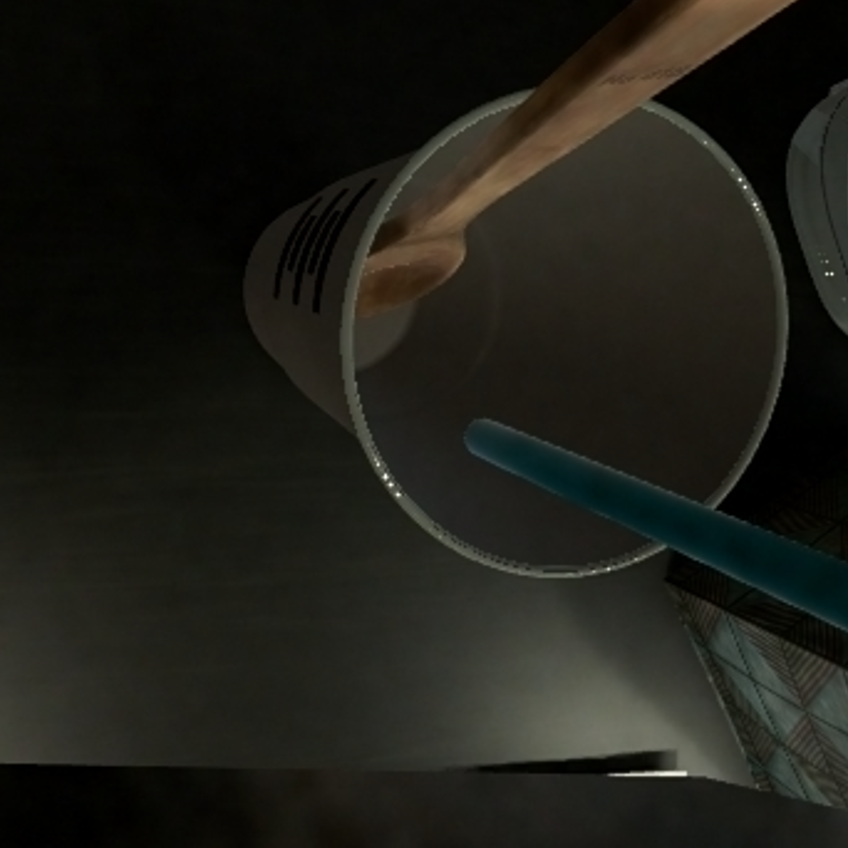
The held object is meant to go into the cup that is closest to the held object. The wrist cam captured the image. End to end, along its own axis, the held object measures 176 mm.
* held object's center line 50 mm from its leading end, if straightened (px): (608, 488)
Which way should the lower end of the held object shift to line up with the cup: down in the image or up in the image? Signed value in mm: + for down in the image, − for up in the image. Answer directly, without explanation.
-24.5
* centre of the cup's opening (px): (583, 333)
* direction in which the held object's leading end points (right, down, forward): [-0.41, -0.04, 0.91]
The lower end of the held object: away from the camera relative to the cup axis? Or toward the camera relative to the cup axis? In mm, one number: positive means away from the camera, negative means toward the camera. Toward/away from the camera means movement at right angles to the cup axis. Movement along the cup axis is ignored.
-16.5
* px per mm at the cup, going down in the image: 5.1
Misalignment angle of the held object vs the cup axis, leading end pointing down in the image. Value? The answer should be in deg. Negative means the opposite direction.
-1
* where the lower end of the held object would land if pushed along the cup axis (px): (476, 434)
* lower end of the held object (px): (480, 436)
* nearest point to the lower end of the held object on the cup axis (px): (588, 333)
